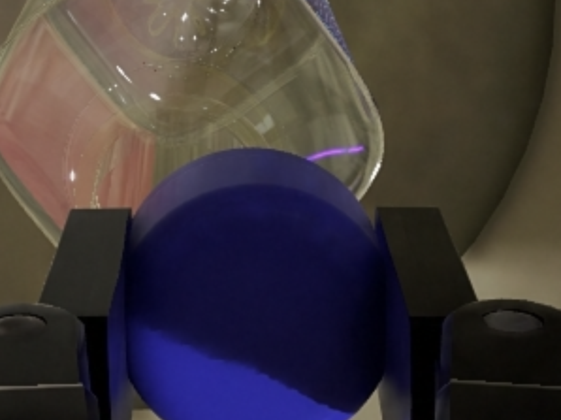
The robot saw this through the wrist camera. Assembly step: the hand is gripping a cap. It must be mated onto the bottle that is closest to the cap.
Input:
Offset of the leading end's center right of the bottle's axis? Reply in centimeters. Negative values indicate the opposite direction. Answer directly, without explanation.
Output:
0.94
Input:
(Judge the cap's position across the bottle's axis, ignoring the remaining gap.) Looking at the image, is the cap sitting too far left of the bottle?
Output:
No
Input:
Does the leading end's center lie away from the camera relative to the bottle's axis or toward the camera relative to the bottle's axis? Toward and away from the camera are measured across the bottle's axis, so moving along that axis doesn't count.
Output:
Toward
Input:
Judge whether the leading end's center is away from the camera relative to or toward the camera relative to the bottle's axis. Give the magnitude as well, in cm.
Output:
Toward, 0.69 cm
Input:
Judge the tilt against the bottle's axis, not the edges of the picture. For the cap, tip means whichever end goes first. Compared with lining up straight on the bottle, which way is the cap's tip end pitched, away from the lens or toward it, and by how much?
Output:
Away from the lens, 5°
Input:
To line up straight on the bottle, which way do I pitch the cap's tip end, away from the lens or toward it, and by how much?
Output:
Toward the lens, 5°
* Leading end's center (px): [250, 274]
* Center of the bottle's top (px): [176, 227]
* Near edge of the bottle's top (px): [173, 142]
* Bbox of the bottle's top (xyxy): [88, 142, 265, 308]
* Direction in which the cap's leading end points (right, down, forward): [0.01, -0.22, 0.97]
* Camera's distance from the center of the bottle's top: 20.5 cm
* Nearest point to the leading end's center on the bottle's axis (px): [173, 330]
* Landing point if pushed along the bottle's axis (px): [240, 179]
